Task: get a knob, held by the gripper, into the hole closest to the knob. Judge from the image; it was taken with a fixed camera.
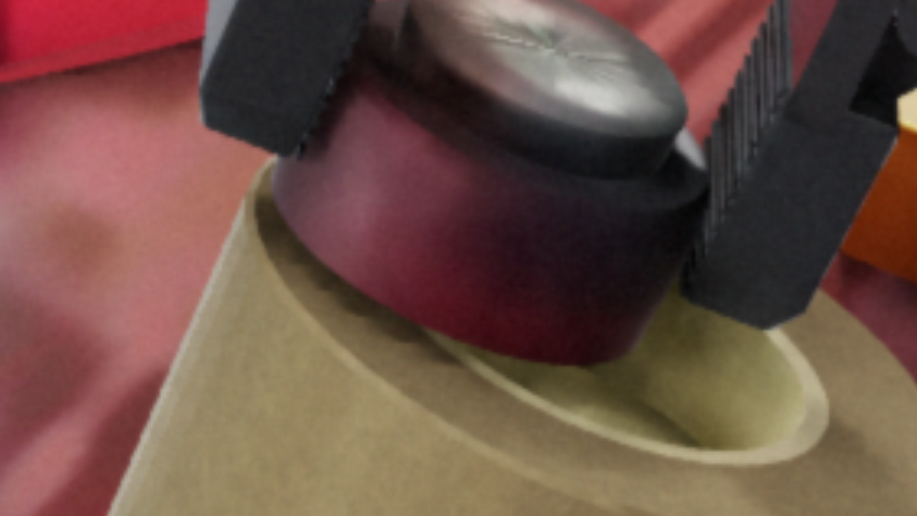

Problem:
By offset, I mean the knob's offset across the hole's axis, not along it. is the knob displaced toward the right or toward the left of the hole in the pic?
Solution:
toward the left
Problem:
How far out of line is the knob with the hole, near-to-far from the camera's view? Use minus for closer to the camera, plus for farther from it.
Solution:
-2.6 mm
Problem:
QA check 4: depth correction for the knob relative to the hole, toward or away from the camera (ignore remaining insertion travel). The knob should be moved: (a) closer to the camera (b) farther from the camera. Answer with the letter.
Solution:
b
